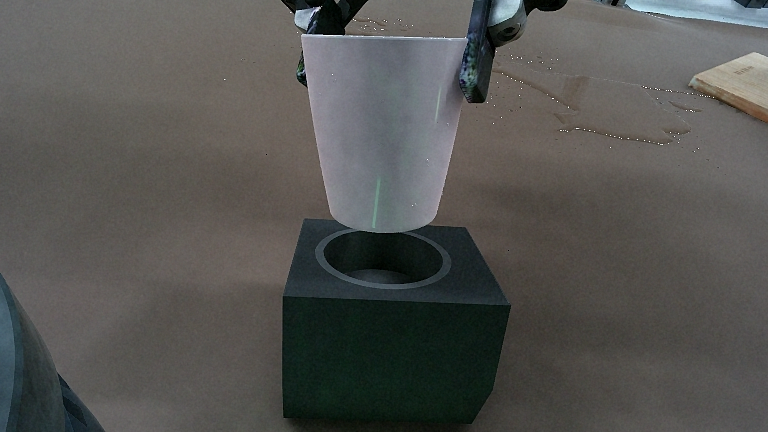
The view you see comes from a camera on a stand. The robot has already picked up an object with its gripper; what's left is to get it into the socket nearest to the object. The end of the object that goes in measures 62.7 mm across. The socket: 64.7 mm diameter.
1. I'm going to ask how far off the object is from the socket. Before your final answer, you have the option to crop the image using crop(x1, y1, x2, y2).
crop(190, 0, 550, 360)
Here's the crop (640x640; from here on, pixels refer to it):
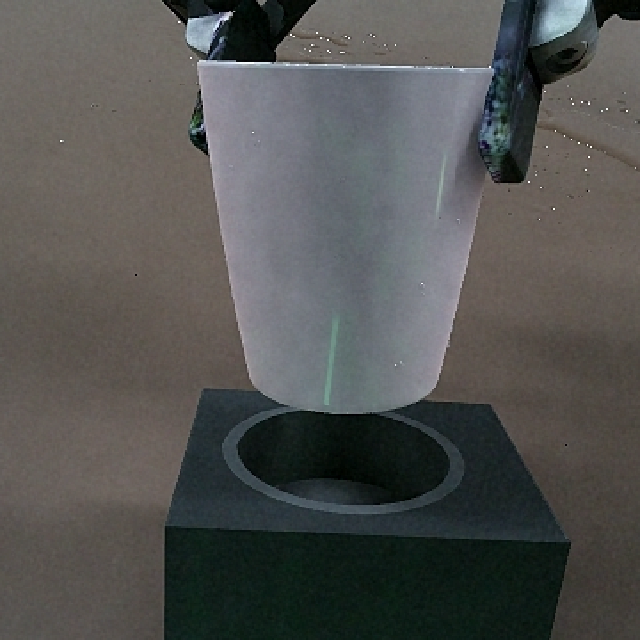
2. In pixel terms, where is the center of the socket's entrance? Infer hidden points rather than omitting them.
(343, 451)
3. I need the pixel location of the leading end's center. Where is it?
(343, 379)
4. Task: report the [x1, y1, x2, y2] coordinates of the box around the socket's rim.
[238, 408, 449, 505]
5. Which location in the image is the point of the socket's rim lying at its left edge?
(237, 441)
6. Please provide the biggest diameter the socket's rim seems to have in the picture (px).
212
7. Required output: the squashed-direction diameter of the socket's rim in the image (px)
95
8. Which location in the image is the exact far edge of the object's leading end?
(346, 349)
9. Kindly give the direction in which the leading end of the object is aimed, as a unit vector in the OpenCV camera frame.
[-0.02, 0.93, 0.37]
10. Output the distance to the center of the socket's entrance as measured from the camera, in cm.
24.6 cm
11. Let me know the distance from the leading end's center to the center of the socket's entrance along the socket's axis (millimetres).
24.9
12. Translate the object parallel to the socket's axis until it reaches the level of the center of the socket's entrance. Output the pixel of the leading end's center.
(336, 456)
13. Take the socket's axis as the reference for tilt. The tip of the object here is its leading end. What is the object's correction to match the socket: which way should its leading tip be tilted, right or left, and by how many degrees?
Left, 4 degrees
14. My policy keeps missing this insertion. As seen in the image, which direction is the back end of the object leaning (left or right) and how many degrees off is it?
Left, 4 degrees
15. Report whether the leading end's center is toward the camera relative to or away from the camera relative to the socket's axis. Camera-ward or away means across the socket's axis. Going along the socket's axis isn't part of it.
toward
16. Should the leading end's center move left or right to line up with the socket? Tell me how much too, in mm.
2.0 mm right
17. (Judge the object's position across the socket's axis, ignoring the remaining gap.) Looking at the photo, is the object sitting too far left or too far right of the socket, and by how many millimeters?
Too far left, 2.0 mm
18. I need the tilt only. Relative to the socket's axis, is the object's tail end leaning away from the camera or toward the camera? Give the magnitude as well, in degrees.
0°
